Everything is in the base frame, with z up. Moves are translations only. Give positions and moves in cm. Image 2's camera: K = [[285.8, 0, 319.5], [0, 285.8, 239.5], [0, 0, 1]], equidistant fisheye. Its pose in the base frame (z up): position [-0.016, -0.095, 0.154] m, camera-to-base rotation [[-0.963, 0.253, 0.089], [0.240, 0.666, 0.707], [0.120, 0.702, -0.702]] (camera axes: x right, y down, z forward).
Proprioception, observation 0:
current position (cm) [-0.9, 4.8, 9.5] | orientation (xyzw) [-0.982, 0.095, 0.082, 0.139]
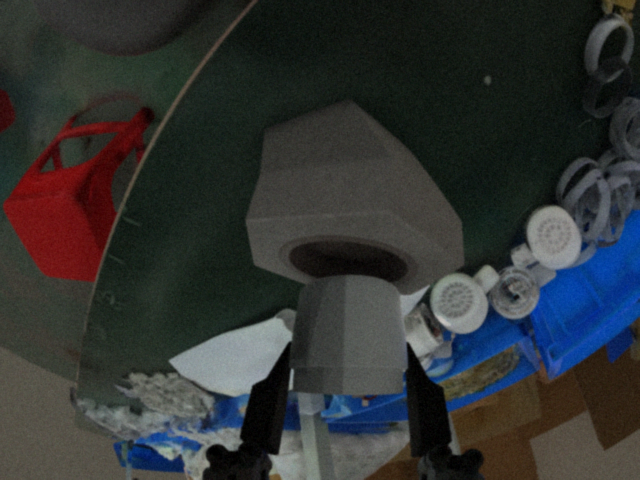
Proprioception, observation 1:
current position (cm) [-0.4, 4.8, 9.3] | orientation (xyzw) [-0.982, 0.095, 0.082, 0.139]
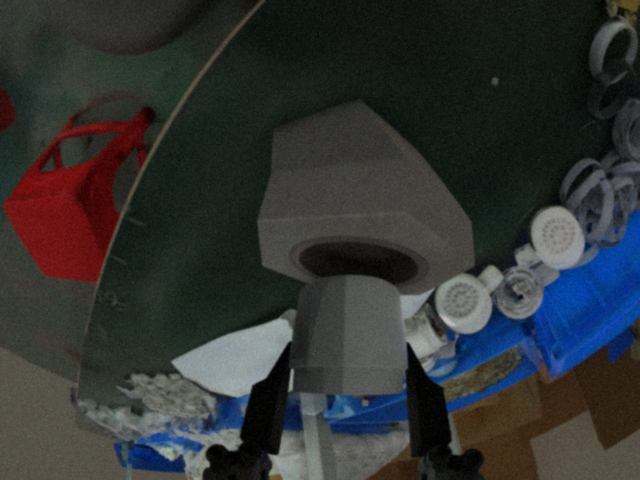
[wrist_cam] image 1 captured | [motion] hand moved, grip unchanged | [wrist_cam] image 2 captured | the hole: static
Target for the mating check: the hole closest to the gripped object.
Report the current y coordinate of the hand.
4.8
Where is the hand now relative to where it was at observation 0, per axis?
[0.5, 0.0, -0.2]
